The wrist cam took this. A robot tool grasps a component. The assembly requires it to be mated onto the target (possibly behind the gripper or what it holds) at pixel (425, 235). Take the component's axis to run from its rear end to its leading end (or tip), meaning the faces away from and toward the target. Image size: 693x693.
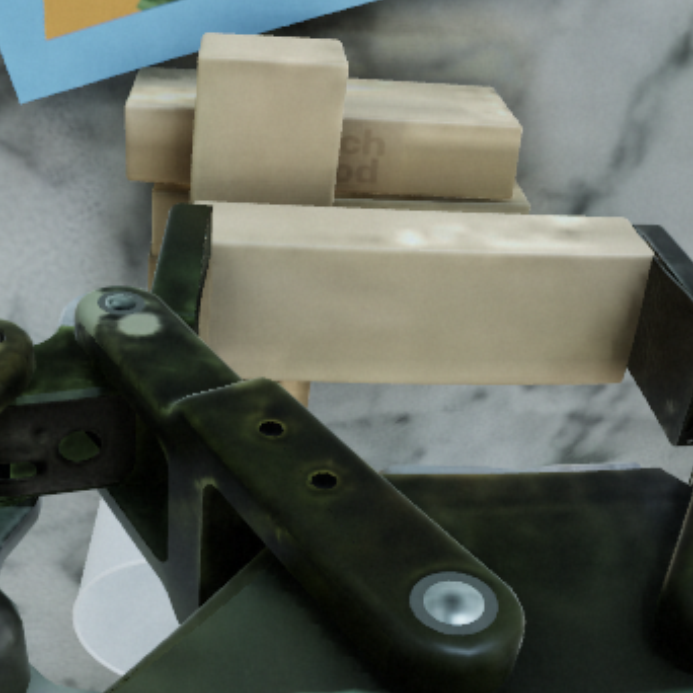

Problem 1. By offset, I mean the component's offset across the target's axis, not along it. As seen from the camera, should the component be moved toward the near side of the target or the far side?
far
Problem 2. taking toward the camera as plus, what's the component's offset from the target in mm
+6.0 mm
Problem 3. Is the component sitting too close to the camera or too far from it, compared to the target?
Too close
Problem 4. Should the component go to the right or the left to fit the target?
It should go to the right.
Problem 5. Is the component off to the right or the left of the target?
It's off to the left.
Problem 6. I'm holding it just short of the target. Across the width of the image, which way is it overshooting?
To the left.
